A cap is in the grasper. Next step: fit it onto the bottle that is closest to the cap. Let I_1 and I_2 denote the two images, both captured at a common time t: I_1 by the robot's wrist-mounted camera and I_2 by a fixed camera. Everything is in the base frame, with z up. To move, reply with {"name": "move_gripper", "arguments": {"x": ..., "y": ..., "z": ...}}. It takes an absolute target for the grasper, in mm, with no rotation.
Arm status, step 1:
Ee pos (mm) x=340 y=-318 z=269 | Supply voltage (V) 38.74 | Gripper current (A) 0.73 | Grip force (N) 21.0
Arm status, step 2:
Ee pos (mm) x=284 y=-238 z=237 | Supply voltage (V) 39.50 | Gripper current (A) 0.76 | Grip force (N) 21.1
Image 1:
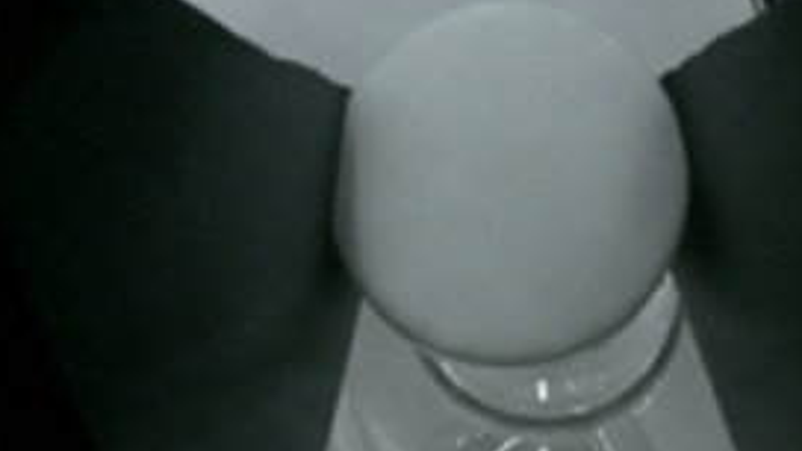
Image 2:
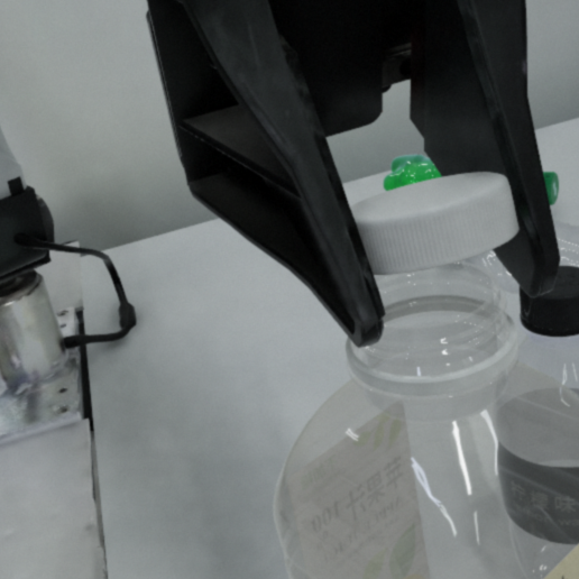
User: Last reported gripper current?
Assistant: 0.76 A
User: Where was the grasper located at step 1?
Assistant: x=340 y=-318 z=269
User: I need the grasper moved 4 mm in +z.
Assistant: {"name": "move_gripper", "arguments": {"x": 284, "y": -238, "z": 241}}
